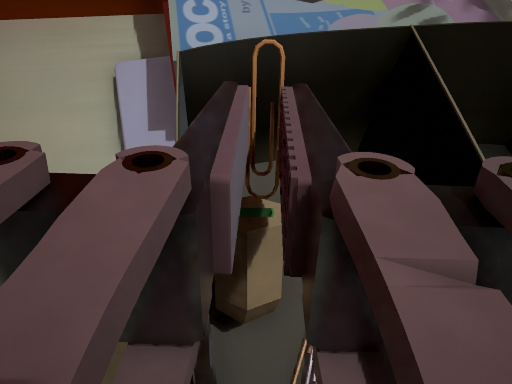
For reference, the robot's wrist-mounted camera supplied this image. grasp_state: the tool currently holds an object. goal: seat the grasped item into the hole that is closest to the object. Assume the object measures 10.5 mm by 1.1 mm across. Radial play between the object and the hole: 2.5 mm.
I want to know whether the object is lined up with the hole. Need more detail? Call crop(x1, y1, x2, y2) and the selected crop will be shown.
crop(150, 80, 350, 280)
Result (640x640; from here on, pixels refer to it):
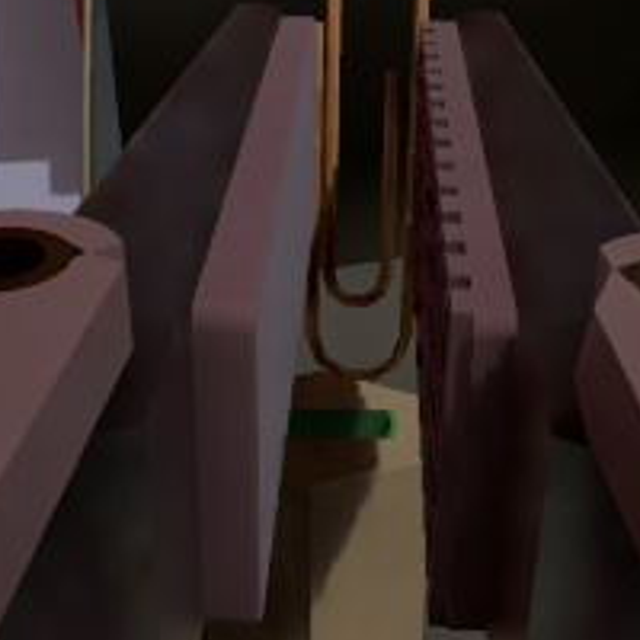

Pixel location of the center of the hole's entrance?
x=316, y=422

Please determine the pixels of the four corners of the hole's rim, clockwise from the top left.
x=245, y=407, x=391, y=410, x=391, y=437, x=239, y=435

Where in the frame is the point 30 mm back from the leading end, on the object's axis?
x=366, y=76

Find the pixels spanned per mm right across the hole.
9.6

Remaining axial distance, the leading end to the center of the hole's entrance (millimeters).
6 mm

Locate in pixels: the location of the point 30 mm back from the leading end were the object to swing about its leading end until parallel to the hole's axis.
x=362, y=76

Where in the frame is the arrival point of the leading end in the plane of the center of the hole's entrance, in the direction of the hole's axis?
x=356, y=436

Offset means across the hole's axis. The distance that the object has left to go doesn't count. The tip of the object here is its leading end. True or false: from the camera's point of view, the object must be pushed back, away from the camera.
True

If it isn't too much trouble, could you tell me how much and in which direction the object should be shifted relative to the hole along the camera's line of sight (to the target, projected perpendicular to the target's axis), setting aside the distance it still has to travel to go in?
3 mm away from the camera
